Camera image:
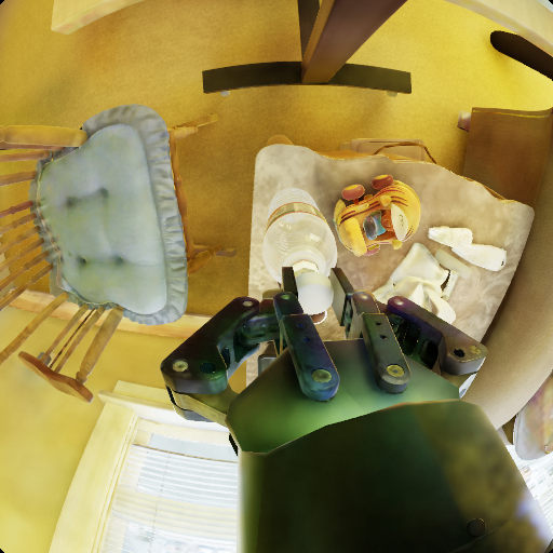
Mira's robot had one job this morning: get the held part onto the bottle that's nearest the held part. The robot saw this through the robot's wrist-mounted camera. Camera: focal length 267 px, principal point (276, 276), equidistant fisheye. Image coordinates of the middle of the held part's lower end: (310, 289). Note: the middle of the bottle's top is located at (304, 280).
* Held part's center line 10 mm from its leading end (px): (312, 299)
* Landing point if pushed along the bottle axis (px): (308, 279)
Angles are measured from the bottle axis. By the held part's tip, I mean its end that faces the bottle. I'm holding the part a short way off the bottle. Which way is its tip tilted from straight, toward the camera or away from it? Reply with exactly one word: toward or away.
toward
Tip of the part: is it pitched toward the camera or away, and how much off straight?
Toward, 6°
